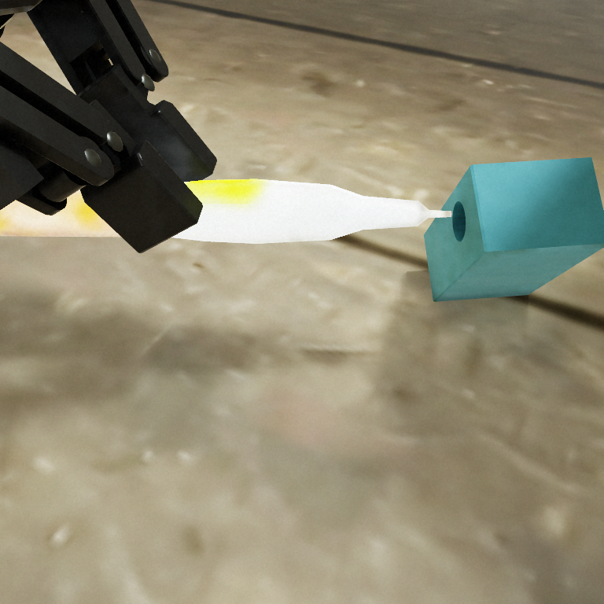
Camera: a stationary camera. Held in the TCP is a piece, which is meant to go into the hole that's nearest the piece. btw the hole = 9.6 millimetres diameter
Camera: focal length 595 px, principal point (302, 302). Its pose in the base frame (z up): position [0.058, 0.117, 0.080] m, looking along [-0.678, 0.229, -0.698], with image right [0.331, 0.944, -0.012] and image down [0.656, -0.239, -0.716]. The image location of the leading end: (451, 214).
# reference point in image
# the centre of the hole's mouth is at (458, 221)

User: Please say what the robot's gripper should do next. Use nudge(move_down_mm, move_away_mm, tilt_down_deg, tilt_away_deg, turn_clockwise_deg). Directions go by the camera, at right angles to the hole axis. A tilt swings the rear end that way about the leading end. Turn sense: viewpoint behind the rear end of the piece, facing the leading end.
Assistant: nudge(1.9, 1.4, 5, -8, 0)
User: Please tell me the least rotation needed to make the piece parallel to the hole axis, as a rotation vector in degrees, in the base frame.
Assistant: [-1, 0, 9]
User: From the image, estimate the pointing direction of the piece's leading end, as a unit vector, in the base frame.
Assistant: [0.39, 0.92, 0.02]
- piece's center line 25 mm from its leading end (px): (345, 212)
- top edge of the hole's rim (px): (458, 201)
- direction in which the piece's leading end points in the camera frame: [1.00, 0.02, -0.07]
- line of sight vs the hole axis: 72°
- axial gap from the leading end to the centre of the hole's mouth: 2 mm
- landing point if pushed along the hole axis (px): (460, 213)
